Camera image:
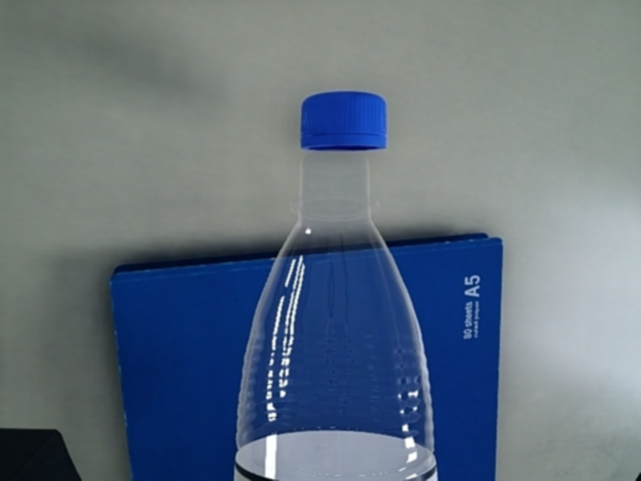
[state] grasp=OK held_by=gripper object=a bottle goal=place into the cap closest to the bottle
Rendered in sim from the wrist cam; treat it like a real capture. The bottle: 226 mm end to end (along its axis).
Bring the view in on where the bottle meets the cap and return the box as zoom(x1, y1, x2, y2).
zoom(140, 91, 530, 481)
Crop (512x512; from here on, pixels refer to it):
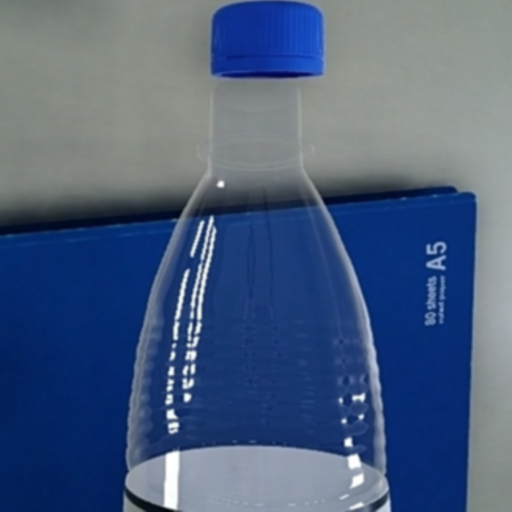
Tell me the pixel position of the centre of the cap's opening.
(267, 74)
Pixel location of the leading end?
(255, 95)
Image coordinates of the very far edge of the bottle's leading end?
(255, 111)
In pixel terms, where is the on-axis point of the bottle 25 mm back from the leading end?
(255, 181)
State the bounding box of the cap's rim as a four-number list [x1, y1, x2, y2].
[220, 71, 313, 78]
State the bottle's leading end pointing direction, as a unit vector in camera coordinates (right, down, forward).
[0.01, -0.98, 0.22]
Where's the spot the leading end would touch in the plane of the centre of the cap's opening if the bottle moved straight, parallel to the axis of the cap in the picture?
(255, 75)
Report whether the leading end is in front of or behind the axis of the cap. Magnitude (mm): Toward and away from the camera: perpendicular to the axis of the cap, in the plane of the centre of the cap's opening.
Can't tell exactly from this view: somewhere between 6.0 mm in front and 15.0 mm behind. I'd look again from closer, or from another side.
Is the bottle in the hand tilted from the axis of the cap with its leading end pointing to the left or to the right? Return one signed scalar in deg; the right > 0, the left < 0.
0
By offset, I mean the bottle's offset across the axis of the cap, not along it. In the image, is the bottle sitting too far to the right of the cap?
No
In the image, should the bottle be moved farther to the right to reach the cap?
Yes
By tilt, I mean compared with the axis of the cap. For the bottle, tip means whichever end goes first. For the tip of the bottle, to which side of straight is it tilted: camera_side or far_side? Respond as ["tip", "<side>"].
["tip", "far_side"]
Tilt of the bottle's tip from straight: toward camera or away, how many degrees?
Away, 21°
